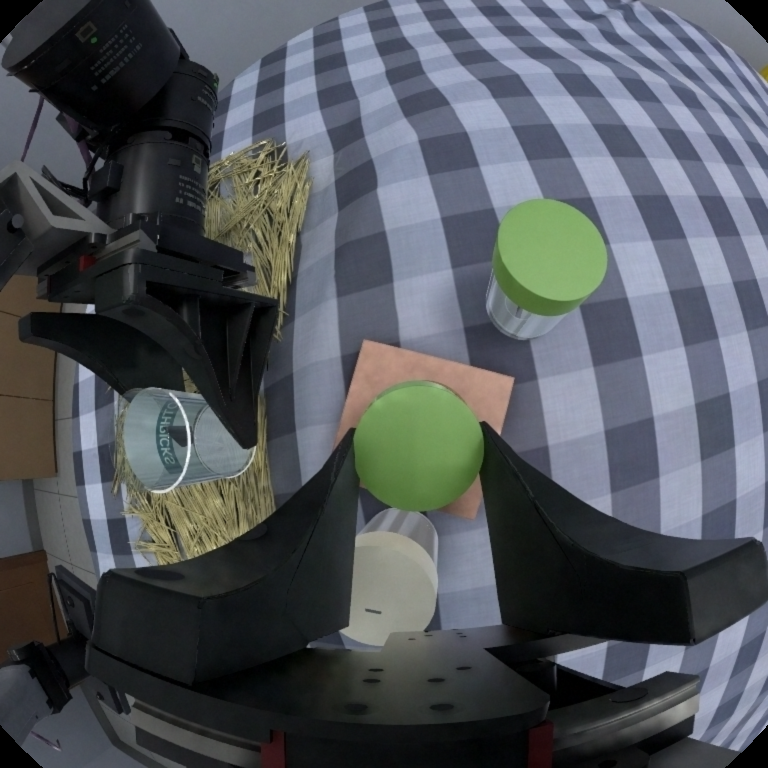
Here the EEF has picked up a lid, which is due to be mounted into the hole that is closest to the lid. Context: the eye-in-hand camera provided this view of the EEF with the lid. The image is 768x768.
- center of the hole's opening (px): [423, 430]
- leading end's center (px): [416, 437]
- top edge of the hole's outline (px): [422, 380]
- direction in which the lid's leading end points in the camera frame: [0.06, -0.10, 0.99]
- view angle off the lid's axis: 14°
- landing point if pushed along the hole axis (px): [422, 435]

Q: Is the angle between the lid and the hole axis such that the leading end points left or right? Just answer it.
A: left

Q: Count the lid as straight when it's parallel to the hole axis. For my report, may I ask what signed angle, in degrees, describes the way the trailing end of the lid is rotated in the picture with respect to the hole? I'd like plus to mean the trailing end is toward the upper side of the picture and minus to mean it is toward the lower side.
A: -12°

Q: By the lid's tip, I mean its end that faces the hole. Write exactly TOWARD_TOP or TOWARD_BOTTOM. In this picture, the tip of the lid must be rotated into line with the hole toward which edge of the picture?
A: TOWARD_BOTTOM

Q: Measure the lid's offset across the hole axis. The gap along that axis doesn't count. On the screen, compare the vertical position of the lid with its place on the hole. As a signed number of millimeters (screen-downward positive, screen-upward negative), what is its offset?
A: +2 mm
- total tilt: 14°
